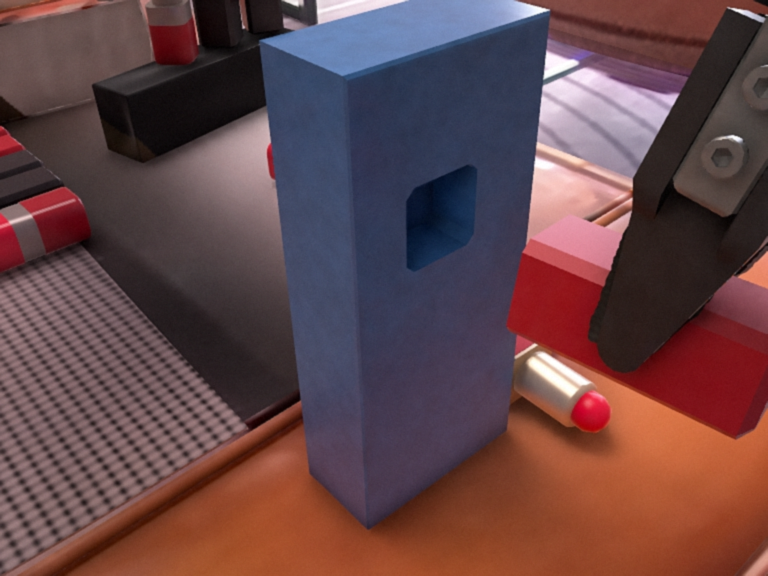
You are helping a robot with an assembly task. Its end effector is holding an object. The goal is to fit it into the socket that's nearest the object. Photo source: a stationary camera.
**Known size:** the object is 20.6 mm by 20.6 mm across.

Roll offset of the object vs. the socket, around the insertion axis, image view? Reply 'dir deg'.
cw 9
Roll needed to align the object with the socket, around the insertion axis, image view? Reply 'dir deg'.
ccw 9
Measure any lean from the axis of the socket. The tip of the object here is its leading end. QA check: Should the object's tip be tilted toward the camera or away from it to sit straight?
The tip should be tilted 10° away from the camera.
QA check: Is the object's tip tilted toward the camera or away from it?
The tip is tilted 10° toward the camera.
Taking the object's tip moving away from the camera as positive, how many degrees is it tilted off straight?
-10°
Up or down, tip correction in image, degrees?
Up 5°
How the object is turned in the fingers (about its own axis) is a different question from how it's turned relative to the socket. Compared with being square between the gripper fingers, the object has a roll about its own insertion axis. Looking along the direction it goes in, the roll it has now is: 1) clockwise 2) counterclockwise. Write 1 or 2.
2
